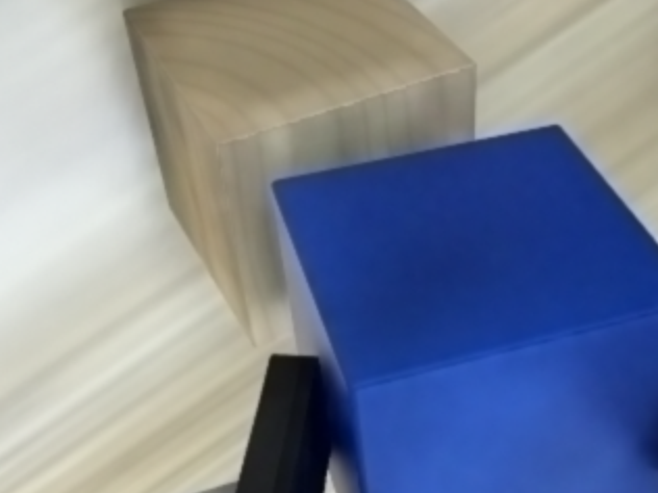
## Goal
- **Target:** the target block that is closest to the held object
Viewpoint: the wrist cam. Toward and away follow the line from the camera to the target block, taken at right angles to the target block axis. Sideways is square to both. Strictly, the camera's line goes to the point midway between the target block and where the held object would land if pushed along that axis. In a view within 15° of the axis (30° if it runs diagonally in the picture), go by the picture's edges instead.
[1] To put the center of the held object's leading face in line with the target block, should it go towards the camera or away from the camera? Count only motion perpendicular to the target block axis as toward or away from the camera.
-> Towards
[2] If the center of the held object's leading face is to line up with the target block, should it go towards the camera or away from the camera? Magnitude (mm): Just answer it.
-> Towards, 1.8 mm
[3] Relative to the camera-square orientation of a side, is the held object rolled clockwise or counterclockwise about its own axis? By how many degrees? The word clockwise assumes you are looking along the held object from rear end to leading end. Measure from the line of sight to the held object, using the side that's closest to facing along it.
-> Clockwise, 19.4 deg
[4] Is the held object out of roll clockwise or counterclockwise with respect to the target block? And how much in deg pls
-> Clockwise, 0.6 deg
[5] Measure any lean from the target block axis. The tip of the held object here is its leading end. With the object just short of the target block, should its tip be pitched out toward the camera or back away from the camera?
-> Out toward the camera
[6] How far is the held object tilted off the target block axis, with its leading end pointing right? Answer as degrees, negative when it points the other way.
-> +7.6
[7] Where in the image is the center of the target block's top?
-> [362, 213]
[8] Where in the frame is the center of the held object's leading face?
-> [425, 268]
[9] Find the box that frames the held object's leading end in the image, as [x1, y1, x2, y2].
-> [268, 120, 559, 400]
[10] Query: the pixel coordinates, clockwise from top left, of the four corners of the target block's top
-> [214, 144], [479, 61], [473, 265], [254, 352]
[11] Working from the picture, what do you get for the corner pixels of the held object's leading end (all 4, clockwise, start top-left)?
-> [268, 178], [559, 120], [548, 339], [304, 400]
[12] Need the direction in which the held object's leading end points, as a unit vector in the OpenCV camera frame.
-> [-0.33, -0.61, 0.72]
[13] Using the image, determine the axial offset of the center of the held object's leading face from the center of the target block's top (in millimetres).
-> 19.1 mm
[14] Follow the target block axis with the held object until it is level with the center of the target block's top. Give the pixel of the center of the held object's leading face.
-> [377, 209]
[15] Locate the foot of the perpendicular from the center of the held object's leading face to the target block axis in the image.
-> [409, 272]
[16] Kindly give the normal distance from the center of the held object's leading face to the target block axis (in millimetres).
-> 3.3 mm
